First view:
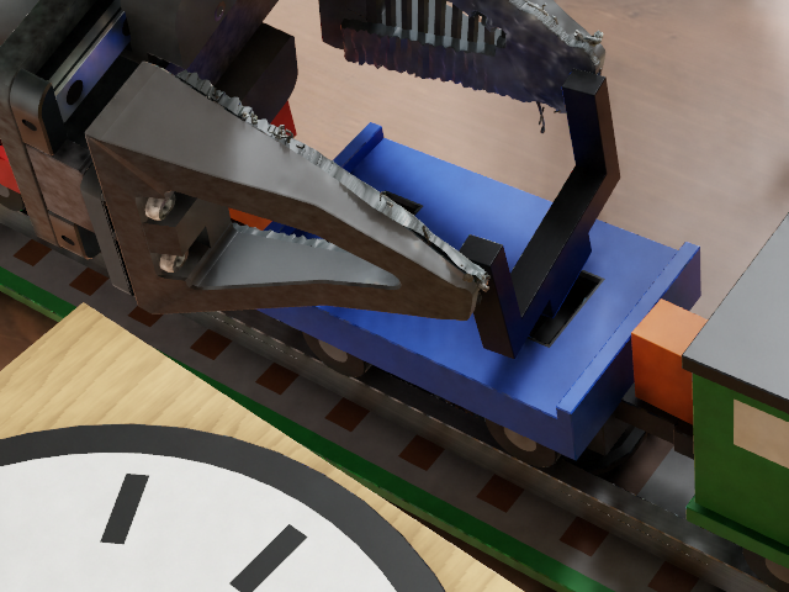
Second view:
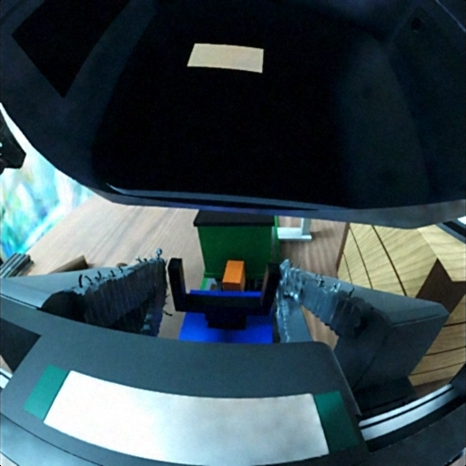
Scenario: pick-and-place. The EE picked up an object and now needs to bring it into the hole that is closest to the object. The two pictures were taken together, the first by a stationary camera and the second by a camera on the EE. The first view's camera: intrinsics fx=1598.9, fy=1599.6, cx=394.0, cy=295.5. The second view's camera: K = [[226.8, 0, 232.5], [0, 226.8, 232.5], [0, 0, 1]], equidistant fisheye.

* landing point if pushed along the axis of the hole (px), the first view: (560, 295)
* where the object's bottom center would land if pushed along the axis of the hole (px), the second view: (222, 321)
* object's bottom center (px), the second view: (222, 318)
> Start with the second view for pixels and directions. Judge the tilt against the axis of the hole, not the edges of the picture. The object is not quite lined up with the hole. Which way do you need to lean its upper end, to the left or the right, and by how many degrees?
To the left, 7°
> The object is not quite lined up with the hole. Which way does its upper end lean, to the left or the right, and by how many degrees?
To the right, 7°
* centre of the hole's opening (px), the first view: (555, 303)
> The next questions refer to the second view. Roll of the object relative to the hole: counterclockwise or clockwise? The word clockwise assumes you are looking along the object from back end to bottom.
counterclockwise
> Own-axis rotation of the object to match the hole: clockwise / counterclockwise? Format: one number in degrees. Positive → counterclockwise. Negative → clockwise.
-5
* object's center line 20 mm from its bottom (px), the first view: (547, 230)
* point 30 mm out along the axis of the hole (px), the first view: (544, 210)
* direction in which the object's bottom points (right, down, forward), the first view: [0.20, 0.58, 0.79]
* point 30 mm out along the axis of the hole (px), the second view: (221, 289)
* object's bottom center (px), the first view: (558, 284)
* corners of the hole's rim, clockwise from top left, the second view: (211, 314), (245, 315), (244, 328), (208, 326)
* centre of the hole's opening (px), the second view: (227, 321)
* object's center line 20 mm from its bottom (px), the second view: (223, 297)
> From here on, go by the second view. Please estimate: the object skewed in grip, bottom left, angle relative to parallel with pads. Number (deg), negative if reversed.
-1
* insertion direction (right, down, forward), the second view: [0.07, 0.83, 0.55]
